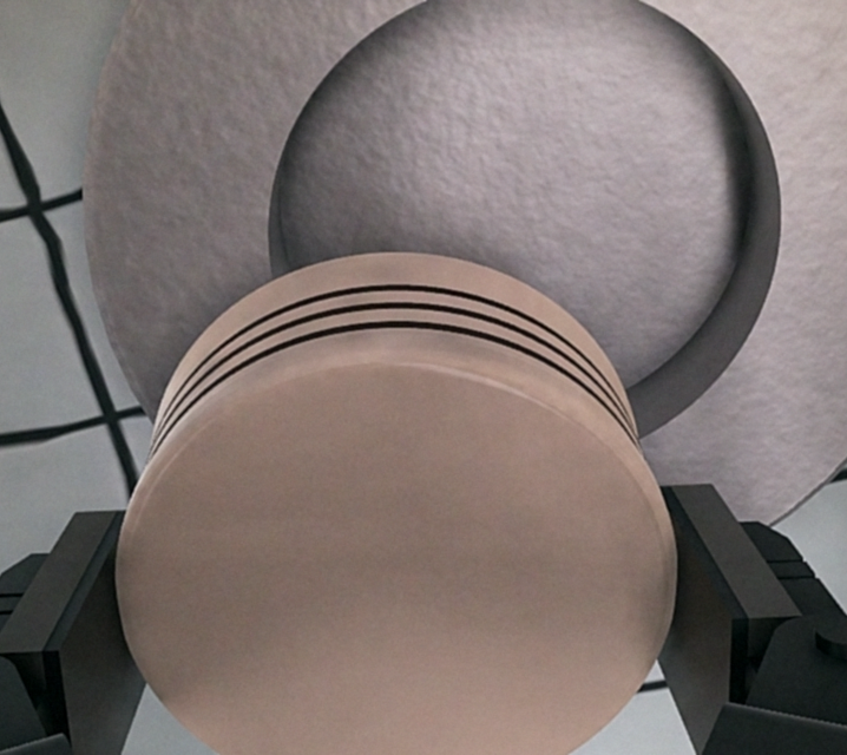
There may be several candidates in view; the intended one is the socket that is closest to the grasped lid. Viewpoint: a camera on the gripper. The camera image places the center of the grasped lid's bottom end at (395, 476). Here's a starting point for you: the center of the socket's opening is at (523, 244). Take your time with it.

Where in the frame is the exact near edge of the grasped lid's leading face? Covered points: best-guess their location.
(370, 253)
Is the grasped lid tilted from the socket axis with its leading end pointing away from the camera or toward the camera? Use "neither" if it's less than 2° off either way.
toward
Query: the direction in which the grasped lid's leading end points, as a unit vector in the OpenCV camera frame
[-0.02, -0.47, 0.88]
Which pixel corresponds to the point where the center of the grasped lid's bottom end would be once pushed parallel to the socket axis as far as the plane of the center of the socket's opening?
(397, 428)
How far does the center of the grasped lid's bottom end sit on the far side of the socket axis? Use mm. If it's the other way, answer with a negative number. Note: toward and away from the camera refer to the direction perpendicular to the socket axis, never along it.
26
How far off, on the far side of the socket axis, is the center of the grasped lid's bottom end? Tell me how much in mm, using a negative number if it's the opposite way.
26
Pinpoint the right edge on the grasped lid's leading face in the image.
(637, 455)
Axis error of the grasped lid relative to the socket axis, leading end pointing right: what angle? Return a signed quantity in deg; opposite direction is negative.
-1.1
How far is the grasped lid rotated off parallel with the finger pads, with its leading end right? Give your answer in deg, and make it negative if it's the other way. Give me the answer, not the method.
0.3
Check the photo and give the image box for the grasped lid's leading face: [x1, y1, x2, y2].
[152, 252, 635, 663]
